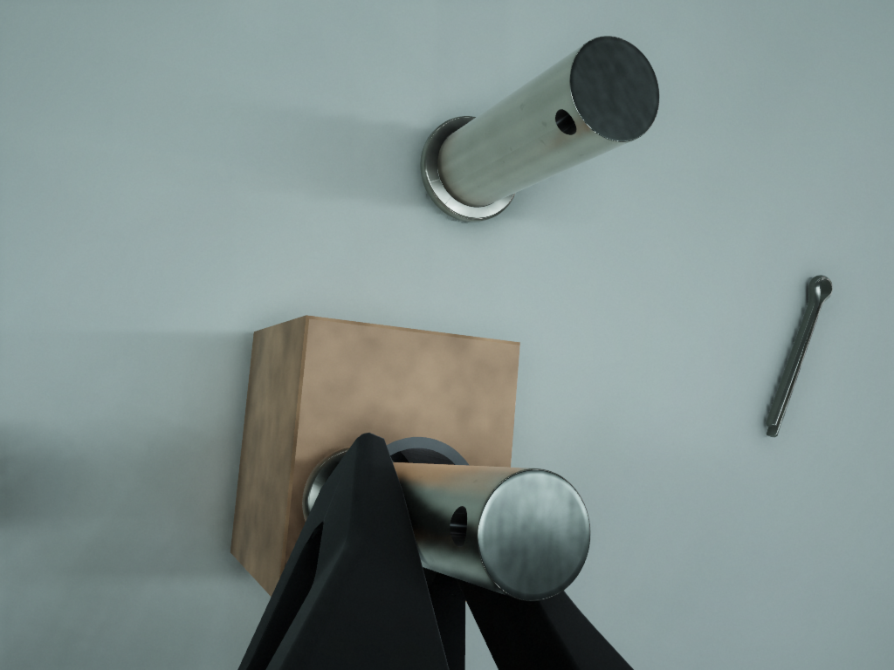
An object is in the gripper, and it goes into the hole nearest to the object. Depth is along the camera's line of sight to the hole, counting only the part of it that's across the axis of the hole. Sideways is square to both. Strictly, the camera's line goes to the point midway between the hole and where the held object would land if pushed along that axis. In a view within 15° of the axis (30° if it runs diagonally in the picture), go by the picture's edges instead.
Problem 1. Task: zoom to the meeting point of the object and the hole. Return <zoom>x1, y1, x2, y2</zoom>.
<zoom>150, 260, 560, 670</zoom>
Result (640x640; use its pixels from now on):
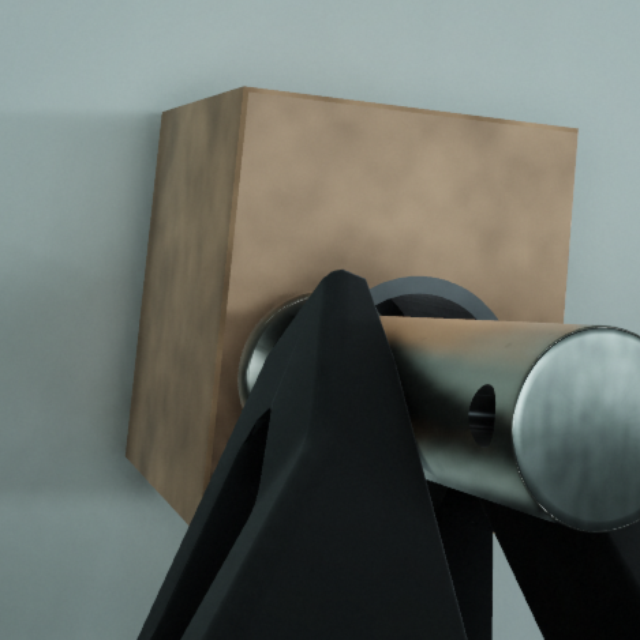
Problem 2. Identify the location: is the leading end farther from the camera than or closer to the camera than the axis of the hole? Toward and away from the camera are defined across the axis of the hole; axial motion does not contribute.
closer
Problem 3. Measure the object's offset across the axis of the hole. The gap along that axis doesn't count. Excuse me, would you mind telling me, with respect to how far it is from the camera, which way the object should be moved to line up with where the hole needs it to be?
Farther from the camera
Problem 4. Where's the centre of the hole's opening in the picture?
(415, 388)
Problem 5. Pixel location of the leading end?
(319, 375)
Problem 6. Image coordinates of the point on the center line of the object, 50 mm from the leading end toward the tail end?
(518, 412)
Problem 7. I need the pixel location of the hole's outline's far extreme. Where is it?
(495, 419)
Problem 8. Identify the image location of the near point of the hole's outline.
(331, 356)
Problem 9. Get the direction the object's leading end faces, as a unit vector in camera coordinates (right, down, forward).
[-0.40, 0.12, 0.91]
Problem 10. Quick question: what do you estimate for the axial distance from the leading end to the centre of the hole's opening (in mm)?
1.5 mm
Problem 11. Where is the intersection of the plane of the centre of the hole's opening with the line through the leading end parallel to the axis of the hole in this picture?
(315, 373)
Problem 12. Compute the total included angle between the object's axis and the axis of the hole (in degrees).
4°
